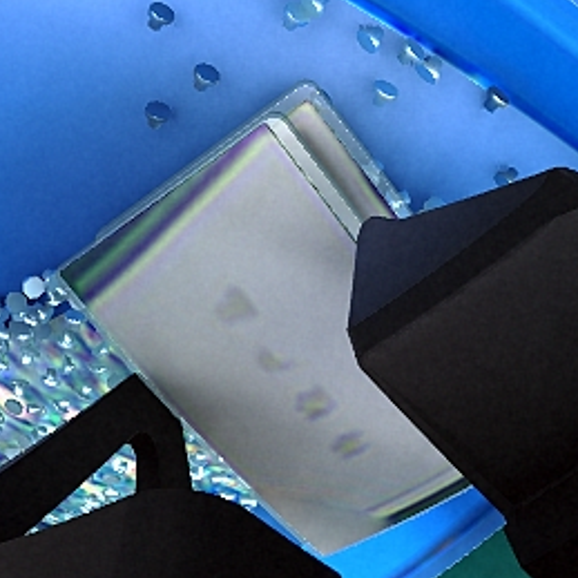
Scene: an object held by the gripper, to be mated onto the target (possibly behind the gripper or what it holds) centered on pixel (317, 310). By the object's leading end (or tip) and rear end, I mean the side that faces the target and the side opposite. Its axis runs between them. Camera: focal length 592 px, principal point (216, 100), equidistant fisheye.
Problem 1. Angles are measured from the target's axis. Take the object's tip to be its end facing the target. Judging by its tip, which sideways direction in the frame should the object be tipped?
Left
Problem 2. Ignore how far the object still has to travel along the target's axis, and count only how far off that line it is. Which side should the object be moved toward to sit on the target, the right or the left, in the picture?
right
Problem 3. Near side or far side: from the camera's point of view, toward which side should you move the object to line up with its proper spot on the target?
Near side
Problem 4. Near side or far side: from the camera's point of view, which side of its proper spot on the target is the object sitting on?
Far side
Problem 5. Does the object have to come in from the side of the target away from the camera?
Yes
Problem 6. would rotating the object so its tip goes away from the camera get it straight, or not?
no
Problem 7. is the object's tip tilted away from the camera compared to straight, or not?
yes
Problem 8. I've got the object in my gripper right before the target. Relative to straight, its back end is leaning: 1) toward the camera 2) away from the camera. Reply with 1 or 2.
1
